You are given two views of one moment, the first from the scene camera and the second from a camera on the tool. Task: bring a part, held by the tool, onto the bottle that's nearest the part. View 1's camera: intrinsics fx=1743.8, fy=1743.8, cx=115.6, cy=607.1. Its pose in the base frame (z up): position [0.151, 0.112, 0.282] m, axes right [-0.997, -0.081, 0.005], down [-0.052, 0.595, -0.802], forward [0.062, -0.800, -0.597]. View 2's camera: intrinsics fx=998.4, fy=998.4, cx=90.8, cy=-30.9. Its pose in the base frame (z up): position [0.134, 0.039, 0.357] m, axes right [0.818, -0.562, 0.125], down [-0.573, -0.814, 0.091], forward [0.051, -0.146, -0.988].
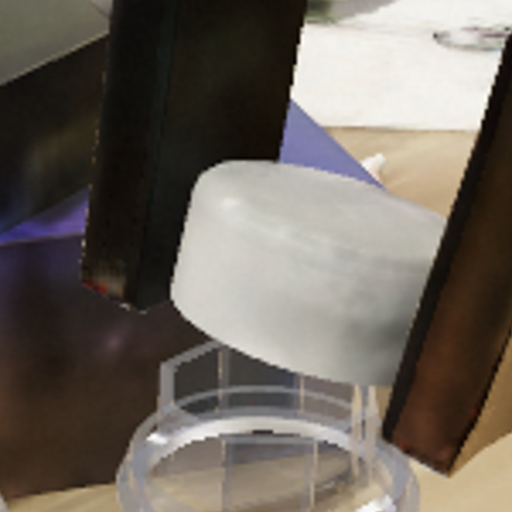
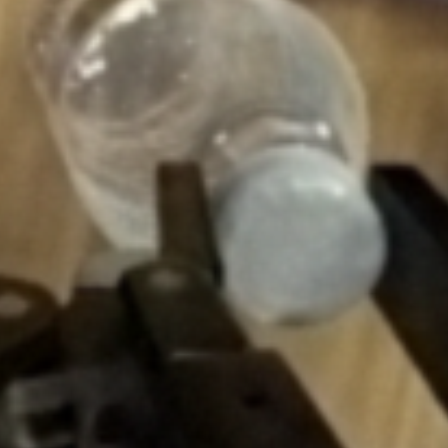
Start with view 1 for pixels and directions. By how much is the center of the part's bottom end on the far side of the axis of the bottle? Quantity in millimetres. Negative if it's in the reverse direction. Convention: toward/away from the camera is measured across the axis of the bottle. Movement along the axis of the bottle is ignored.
1.0
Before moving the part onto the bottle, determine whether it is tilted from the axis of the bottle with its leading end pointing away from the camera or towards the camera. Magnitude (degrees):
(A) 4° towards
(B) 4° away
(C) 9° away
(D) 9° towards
D
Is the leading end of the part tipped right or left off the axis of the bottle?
left
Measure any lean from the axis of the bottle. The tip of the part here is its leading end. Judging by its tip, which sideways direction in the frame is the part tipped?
Left
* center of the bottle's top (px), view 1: [267, 387]
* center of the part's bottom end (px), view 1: [308, 324]
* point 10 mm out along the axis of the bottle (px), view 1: [274, 290]
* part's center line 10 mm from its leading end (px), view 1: [341, 222]
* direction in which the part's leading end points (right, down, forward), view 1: [-0.24, 0.85, 0.48]
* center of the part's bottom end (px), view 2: [286, 219]
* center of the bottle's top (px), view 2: [287, 190]
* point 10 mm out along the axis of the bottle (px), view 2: [308, 210]
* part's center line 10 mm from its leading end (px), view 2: [299, 256]
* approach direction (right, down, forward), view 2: [-0.13, -0.09, 0.99]
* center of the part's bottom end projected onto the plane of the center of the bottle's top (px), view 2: [274, 206]
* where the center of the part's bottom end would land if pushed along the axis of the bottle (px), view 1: [303, 384]
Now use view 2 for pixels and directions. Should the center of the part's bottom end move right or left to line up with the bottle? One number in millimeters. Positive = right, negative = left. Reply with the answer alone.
2.3
